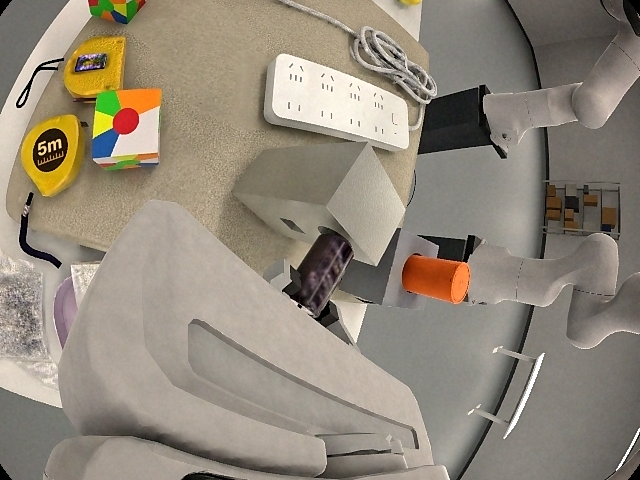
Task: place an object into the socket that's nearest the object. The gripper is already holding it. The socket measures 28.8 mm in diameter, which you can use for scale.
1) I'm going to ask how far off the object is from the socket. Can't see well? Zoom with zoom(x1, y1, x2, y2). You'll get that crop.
zoom(270, 190, 410, 330)
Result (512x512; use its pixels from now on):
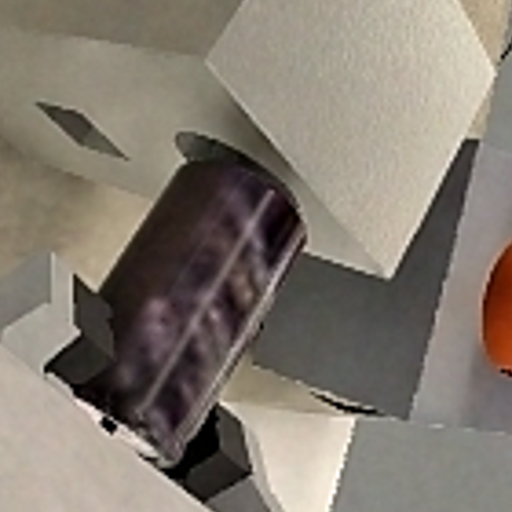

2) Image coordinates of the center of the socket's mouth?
(235, 173)

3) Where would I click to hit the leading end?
(244, 201)

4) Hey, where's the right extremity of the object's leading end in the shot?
(306, 240)

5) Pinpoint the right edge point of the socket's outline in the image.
(297, 211)

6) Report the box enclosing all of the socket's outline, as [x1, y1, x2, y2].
[173, 131, 298, 213]

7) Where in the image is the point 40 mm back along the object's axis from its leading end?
(133, 381)

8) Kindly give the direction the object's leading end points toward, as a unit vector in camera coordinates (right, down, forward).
[0.50, -0.76, 0.42]

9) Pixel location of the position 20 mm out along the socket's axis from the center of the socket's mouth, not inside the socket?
(184, 257)

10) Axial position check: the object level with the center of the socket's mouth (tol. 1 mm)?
No

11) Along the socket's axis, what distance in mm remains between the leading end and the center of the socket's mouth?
7.6 mm

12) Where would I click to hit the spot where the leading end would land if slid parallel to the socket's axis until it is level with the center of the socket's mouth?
(264, 168)

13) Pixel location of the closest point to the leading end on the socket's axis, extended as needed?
(216, 205)

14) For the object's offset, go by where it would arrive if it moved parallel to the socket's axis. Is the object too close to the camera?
Yes.

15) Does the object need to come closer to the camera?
No.

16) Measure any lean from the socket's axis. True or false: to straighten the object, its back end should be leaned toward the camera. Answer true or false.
false

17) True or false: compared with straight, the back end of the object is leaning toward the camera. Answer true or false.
true

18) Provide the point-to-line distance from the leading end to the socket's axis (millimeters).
13.8 mm
